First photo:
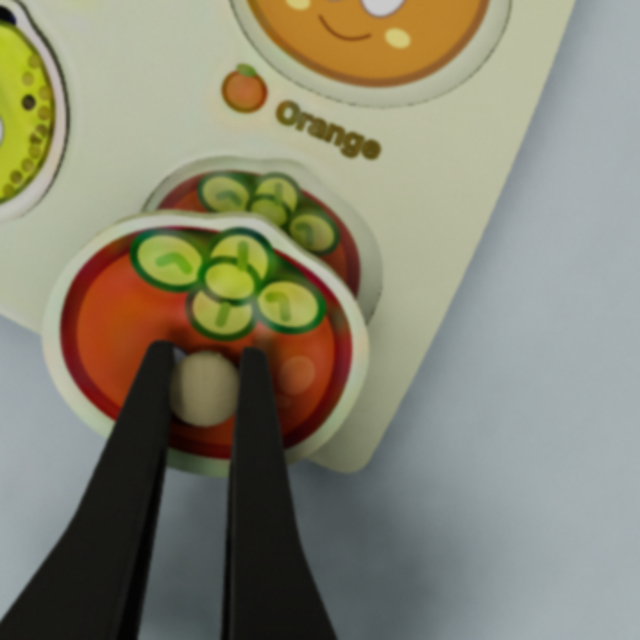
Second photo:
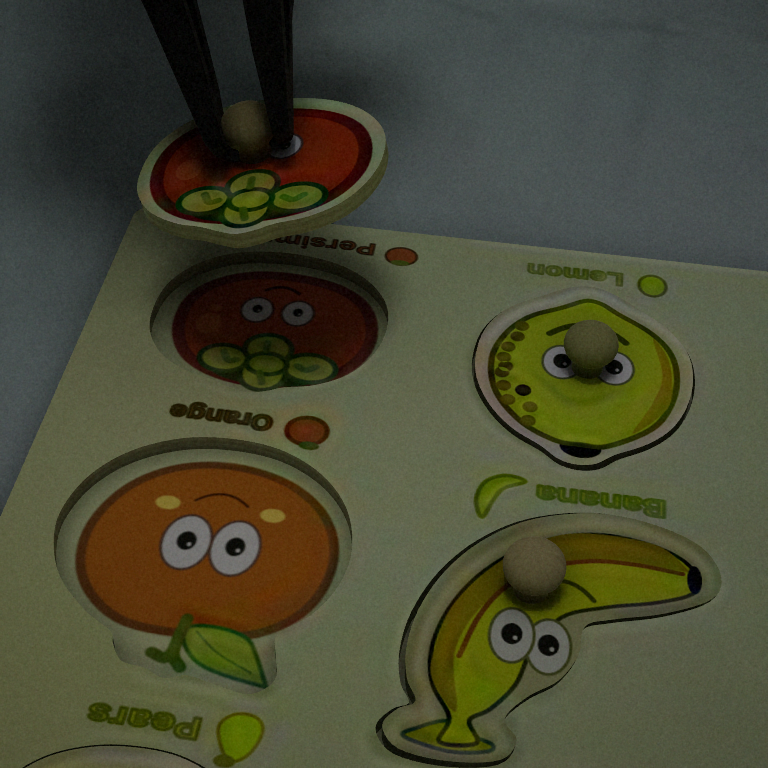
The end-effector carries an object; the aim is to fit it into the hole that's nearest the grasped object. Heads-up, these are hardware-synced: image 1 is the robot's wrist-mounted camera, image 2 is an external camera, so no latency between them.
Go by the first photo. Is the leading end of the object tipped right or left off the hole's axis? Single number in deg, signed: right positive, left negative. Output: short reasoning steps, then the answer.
Leading end at [205, 343]
10 mm back along its center line: [200, 368]
If it were straight, that would be at [189, 365]
The difference has a component of 11.3 px right
At about 6.29 px/mm, that's 11.3 / 6.29 = 1.8 mm
Its back end leans asin(1.8 / 10) = 10° that way, so its leading end points left
=> -10
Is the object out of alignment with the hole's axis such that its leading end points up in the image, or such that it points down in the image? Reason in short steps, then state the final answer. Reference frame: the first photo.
Leading end at [205, 343]
10 mm back along its center line: [200, 368]
If it were straight, that would be at [189, 365]
The difference has a component of 2.4 px down in the image
At about 5.86 px/mm, that's 2.4 / 5.86 = 0.4 mm
Its back end leans asin(0.4 / 10) = 2° that way, so its leading end points up in the image
=> Up
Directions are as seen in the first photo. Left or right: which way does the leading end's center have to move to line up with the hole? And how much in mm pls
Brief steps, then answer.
Leading end at [205, 343], hole at [252, 270]
Gap along the axis ≈ 38.7 mm
Pushed straight in, it lands at [249, 279]
Its miss has a component of 2.8 px left
Scale that way ≈ 4.64 px/mm
Offset = 2.8 / 4.64 = 0.6 mm
=> Right, 0.6 mm
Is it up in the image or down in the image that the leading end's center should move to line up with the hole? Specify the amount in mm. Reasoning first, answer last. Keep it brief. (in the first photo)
Leading end at [205, 343], hole at [252, 270]
Gap along the axis ≈ 38.7 mm
Pushed straight in, it lands at [249, 279]
Its miss has a component of 9.0 px down in the image
Scale that way ≈ 4.51 px/mm
Offset = 9.0 / 4.51 = 2.0 mm
=> Up, 2.0 mm
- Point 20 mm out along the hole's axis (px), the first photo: [232, 299]
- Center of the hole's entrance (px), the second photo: [269, 316]
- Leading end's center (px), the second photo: [264, 175]
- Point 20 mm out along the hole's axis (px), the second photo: [266, 249]
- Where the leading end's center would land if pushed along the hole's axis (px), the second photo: [270, 310]
